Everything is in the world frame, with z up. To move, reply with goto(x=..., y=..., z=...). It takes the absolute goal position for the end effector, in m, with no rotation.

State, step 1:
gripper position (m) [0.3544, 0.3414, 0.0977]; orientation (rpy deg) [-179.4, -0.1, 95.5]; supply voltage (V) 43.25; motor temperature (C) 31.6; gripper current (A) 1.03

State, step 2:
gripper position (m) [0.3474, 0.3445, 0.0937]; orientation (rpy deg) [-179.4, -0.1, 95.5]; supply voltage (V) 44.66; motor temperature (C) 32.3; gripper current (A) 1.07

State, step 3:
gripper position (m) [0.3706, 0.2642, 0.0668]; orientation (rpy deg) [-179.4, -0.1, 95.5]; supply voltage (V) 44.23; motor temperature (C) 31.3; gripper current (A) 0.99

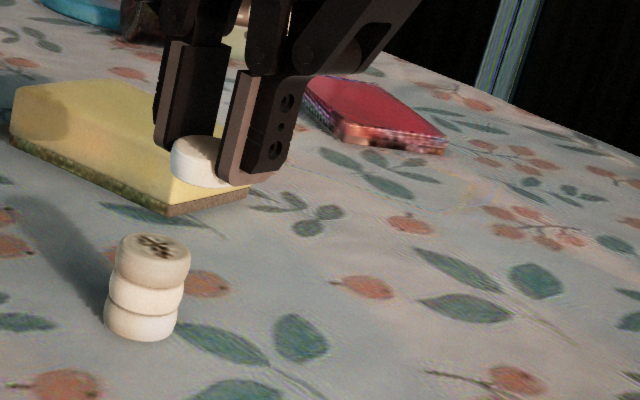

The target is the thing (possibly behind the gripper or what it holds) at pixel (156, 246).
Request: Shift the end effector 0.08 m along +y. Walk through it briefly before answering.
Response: Now at [0.3706, 0.2642, 0.0668]
Move by [0.0000, 0.0800, 0.0000]
x: 0.3706 + 0.0000 = 0.3706
y: 0.2642 + 0.0800 = 0.3442
z: 0.0668 + 0.0000 = 0.0668
Answer: goto(x=0.3706, y=0.3442, z=0.0668)
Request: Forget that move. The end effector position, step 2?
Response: [0.3474, 0.3445, 0.0937]
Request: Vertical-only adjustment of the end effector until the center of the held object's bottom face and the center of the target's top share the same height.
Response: goto(x=0.3706, y=0.2642, z=0.0425)
